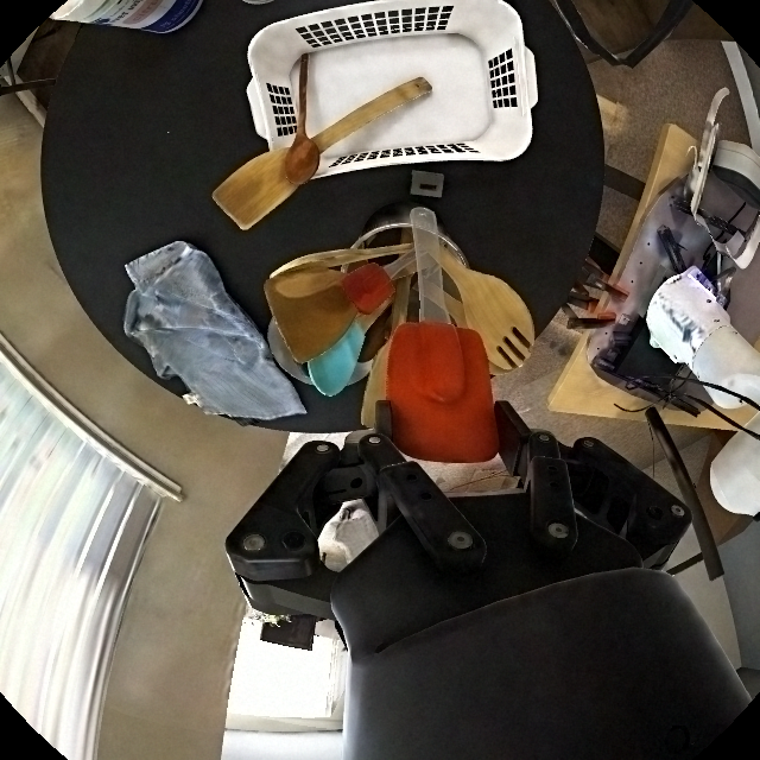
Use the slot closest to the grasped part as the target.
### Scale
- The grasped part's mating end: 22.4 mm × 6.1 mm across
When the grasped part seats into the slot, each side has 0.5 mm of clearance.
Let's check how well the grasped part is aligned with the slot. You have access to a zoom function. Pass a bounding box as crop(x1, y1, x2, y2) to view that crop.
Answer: crop(370, 140, 490, 260)
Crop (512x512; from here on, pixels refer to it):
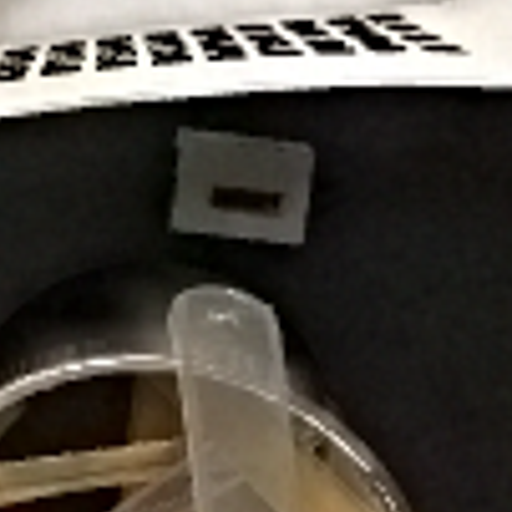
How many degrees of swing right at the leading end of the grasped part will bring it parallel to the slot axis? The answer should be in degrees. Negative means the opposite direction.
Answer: 1
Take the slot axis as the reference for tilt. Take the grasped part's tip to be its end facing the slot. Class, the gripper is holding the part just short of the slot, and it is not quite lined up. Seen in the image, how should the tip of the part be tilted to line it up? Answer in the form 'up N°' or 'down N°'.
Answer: down 12°
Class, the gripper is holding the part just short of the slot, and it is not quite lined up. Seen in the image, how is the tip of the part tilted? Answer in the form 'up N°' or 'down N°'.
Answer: up 12°
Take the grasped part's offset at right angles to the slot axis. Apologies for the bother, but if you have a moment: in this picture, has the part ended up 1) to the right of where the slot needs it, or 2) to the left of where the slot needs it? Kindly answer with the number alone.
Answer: 2
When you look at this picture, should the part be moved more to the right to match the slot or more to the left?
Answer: right
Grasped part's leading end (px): (218, 294)
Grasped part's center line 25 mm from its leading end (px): (225, 341)
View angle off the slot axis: 10 deg
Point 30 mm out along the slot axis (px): (255, 217)
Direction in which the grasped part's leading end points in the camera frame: [0.04, -0.80, 0.59]
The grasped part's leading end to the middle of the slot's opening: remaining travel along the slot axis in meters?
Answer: Can't tell exactly when looking along the axis: roughly 0.093 to 0.141 m. A look from the side would help.
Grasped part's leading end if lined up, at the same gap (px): (290, 292)
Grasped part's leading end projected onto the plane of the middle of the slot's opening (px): (194, 203)
